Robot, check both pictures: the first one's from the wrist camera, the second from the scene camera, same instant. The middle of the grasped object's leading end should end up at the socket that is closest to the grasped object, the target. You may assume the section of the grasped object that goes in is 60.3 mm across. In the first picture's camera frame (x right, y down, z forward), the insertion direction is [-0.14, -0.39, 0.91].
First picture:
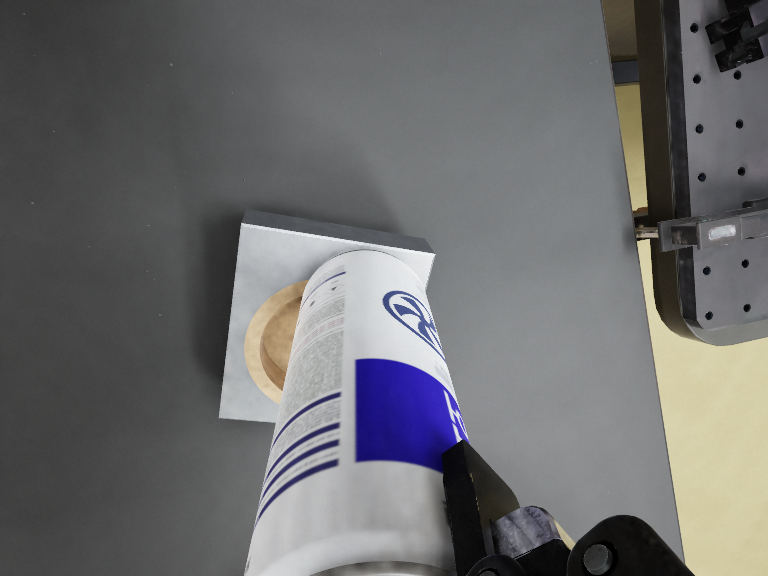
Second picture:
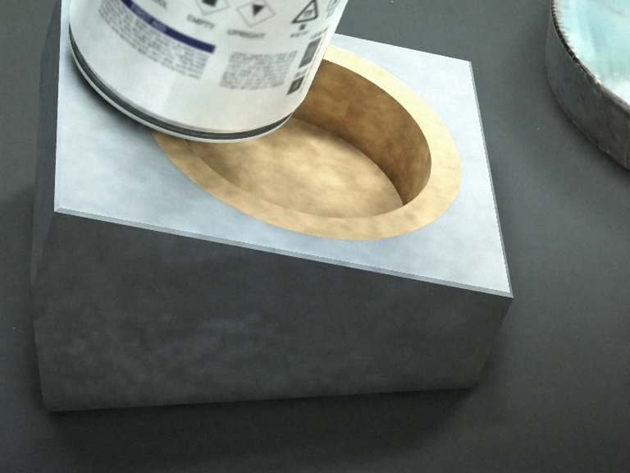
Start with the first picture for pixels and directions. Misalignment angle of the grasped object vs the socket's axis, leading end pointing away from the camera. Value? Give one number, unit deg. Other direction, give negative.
0
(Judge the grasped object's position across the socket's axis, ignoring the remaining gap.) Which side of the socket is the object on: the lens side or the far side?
the lens side
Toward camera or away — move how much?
23.5 mm away from the camera.
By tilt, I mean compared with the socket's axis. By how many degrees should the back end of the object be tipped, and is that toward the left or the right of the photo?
5°, toward the right.
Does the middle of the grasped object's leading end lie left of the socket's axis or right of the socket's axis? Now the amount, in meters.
Right, 0.0233 m
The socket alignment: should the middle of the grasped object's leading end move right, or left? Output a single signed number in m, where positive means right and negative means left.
-0.0233
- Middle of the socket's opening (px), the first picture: [324, 350]
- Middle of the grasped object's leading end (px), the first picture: [364, 304]
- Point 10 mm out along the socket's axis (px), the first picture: [325, 360]
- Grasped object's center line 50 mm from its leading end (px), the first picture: [366, 358]
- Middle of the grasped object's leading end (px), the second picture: [185, 59]
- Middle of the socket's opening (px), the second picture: [303, 129]
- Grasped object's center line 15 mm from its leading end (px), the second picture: [203, 12]
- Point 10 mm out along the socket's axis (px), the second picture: [315, 96]
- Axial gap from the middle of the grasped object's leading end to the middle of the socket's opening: 0.0031 m
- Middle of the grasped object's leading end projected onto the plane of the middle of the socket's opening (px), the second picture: [182, 69]
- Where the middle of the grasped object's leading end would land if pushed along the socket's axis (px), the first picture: [363, 301]
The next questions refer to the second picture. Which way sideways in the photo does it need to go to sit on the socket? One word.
right
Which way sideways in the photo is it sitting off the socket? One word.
left
